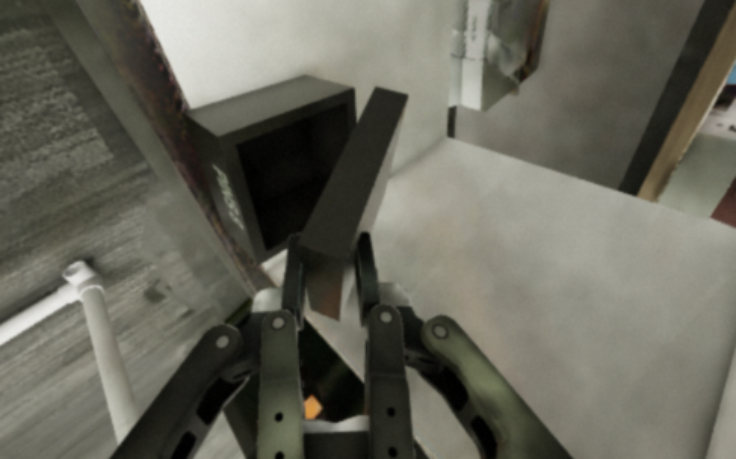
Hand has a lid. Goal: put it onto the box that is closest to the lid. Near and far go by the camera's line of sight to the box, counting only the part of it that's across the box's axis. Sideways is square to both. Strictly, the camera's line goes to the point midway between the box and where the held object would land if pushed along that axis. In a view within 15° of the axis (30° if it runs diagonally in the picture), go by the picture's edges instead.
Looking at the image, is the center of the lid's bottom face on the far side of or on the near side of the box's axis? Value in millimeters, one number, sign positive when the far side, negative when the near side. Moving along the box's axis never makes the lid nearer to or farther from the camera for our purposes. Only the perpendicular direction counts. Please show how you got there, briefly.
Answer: Leading end at (340, 206), box at (305, 177)
Gap along the axis ≈ 44.8 mm
Pushed straight on, it lands at (297, 177)
Its miss has a component of 7.0 px to the near side
Scale that way ≈ 1.09 px/mm
Offset = 7.0 / 1.09 = 6.4 mm
Final answer: -6.4

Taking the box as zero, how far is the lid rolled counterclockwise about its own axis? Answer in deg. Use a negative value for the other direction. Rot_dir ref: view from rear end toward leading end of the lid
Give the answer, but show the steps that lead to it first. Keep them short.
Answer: Across its leading end, its midline runs from (305, 285) to (367, 146)
Matched to the box, that would run from (304, 273) to (365, 160)
So it's rolled about 15° counterclockwise
Final answer: 15

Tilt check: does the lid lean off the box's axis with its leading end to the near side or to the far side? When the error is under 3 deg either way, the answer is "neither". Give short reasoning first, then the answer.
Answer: If it were straight, the lid would be seen about 51° from end-on
It's seen about 80° from end-on
Its rear end leans 80 - 51 = 29° to the far side, so its leading end points to the near side
Final answer: near side

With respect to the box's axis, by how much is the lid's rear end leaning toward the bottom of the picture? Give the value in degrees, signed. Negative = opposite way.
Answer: -14

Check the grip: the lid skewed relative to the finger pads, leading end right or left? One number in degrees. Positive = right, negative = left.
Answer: -66

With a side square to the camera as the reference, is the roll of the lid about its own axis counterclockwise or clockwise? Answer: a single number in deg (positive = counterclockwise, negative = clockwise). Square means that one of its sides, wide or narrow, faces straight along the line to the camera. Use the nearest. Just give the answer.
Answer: -29

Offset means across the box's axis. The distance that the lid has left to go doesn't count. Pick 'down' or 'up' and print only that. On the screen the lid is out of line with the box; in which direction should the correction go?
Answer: up

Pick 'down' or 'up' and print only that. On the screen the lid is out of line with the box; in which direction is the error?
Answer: down

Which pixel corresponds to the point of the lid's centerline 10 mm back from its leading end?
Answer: (356, 211)

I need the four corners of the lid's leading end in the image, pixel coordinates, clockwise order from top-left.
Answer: (375, 85), (362, 188), (310, 310), (296, 243)

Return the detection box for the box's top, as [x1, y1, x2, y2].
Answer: [216, 86, 361, 266]

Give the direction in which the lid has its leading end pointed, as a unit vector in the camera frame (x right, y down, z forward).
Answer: [-0.93, -0.30, 0.20]

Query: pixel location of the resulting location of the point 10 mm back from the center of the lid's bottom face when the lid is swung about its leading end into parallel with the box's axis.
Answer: (352, 213)
